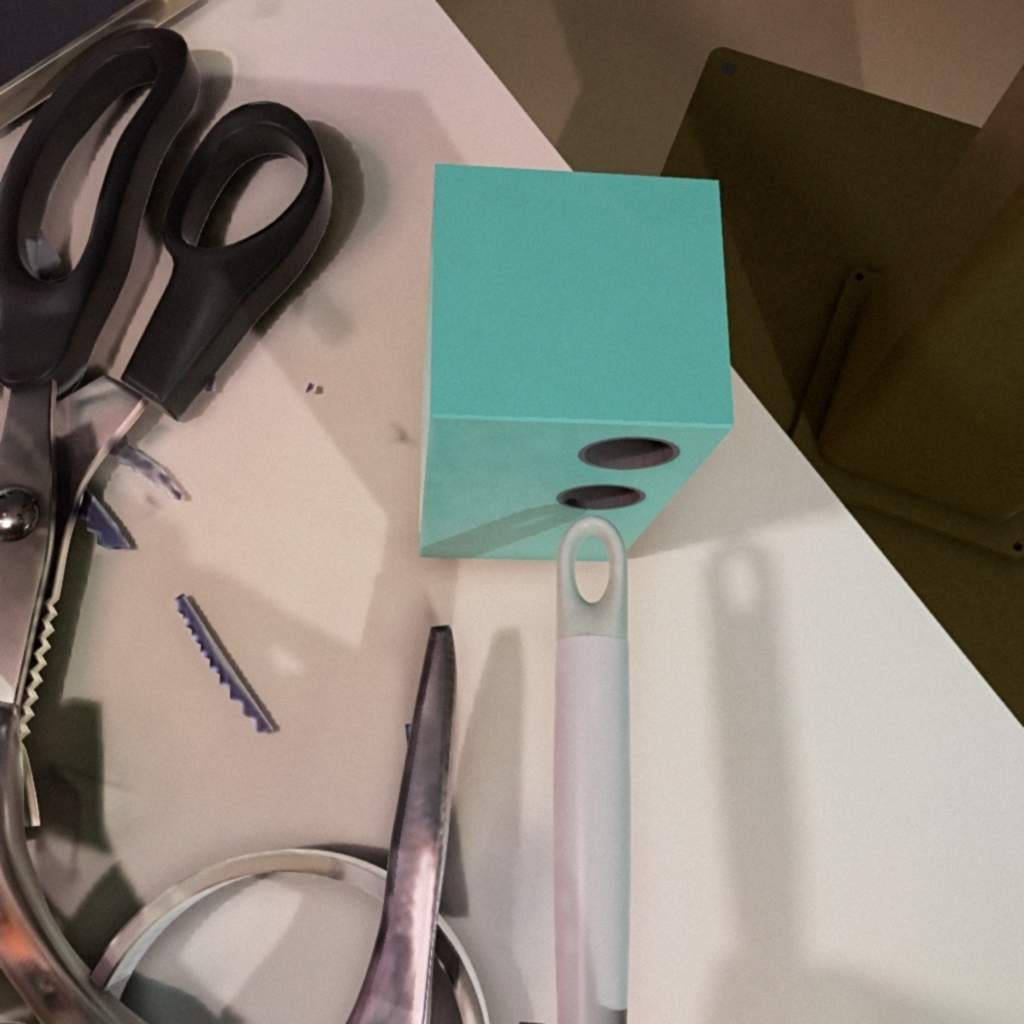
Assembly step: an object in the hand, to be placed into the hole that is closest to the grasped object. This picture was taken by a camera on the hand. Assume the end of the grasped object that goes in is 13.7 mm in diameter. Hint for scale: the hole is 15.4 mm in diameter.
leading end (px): x=592, y=517
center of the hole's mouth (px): x=600, y=497
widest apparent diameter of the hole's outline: 80 px
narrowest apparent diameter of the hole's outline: 23 px
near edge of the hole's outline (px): x=600, y=485
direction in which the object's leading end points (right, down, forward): [0.02, -0.94, 0.33]
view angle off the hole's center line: 73 deg
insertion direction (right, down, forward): [0.00, -0.96, 0.27]
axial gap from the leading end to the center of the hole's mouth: 3.8 mm
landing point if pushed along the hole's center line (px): x=591, y=498
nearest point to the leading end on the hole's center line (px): x=601, y=516

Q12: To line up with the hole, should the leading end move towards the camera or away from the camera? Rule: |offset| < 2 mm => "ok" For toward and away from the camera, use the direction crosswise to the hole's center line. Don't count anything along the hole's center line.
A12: ok

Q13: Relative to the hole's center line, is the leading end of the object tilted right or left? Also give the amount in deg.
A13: right, 1 deg

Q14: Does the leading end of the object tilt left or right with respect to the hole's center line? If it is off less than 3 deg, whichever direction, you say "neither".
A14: neither

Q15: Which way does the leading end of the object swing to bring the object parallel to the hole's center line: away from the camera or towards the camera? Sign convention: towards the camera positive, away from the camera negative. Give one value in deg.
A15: 4

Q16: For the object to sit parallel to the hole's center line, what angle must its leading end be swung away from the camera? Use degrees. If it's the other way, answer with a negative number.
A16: -4
